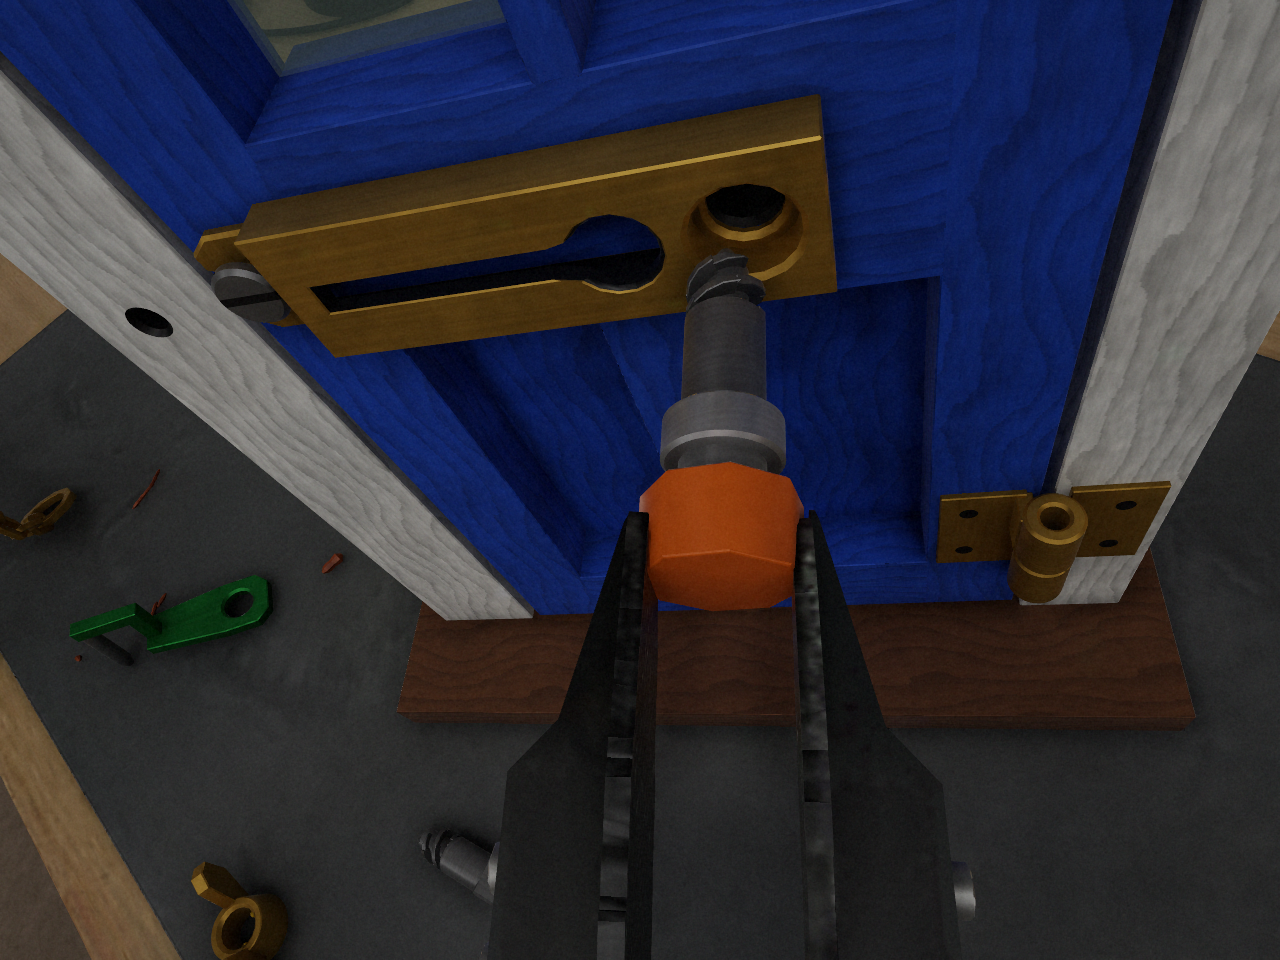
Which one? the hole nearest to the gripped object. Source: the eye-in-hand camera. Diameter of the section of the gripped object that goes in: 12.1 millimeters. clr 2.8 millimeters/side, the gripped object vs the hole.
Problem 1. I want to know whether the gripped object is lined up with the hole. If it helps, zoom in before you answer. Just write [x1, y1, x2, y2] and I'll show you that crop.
[550, 200, 940, 590]
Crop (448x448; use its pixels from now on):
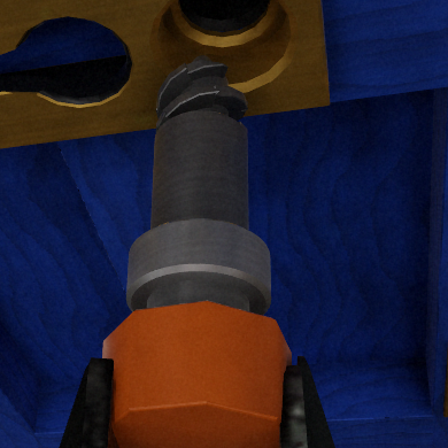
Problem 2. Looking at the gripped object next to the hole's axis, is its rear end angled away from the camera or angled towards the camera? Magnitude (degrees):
away, 4 degrees
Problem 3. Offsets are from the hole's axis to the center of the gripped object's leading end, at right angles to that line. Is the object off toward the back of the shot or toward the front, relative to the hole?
Toward the back
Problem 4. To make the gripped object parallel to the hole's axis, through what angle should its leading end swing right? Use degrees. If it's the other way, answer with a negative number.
0
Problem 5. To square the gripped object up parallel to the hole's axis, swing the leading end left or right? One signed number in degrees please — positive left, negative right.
0
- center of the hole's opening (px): (223, 39)
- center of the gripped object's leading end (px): (202, 59)
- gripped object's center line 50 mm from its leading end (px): (196, 398)
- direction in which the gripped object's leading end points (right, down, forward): [0.06, -0.89, 0.46]
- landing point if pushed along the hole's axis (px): (202, 55)
